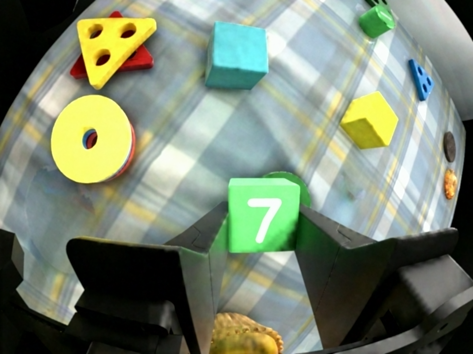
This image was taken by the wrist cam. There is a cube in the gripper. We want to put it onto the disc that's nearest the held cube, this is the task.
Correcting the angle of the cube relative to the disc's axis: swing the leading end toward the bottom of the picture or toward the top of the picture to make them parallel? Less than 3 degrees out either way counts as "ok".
down

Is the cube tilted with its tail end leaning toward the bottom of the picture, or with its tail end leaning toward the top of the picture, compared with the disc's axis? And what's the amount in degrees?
9 degrees down

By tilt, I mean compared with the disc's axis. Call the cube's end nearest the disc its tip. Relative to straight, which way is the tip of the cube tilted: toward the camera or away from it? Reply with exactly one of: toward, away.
away

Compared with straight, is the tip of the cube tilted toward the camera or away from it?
The tip is tilted 13° away from the camera.

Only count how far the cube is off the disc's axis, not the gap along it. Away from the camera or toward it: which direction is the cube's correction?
Away from the camera.

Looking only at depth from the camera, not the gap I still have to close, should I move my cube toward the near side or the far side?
Toward the far side.
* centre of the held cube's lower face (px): (257, 205)
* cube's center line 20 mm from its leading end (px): (261, 214)
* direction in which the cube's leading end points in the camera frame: [0.00, -0.09, 1.00]
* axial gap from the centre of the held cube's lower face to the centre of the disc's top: 9 mm
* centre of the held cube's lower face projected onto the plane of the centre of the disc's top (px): (252, 203)
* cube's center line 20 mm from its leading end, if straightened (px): (272, 210)
